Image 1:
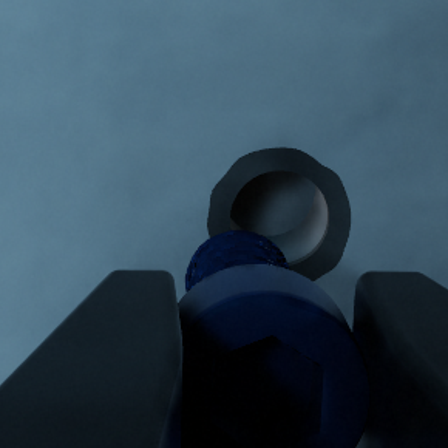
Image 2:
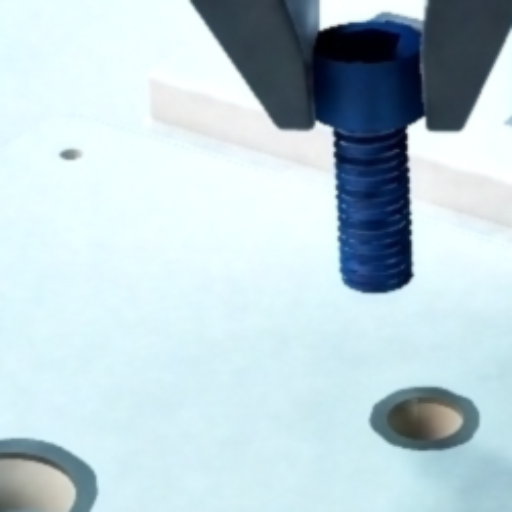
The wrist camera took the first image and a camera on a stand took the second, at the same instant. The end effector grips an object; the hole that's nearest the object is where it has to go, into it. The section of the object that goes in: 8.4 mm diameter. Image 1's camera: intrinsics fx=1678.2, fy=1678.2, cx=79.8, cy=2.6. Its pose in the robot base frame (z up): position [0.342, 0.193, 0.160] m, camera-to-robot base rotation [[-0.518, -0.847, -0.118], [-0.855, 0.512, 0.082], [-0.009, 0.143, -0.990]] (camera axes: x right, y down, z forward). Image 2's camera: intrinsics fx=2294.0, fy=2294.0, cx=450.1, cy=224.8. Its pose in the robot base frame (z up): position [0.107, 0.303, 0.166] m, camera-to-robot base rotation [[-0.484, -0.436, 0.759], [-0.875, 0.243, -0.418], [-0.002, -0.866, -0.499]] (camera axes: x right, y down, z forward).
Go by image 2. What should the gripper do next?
Tilt the object's back end 5° towards the camera, pivoting on its leading end. Move the object 5.3 mm right and 0.6 mm towards the camera. Then push it straight in.
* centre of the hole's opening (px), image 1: (279, 218)
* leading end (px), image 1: (237, 280)
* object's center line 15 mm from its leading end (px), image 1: (252, 330)
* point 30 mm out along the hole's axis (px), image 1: (325, 332)
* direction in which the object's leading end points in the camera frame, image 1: [0.03, -0.07, 1.00]
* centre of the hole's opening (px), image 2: (425, 418)
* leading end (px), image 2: (376, 277)
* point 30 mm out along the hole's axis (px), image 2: (422, 190)
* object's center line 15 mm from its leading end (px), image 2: (372, 153)
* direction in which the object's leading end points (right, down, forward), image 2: [0.02, 0.90, 0.43]
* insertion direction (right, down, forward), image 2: [0.00, 0.87, 0.50]
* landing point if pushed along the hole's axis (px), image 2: (379, 416)
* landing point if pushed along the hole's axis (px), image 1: (220, 215)
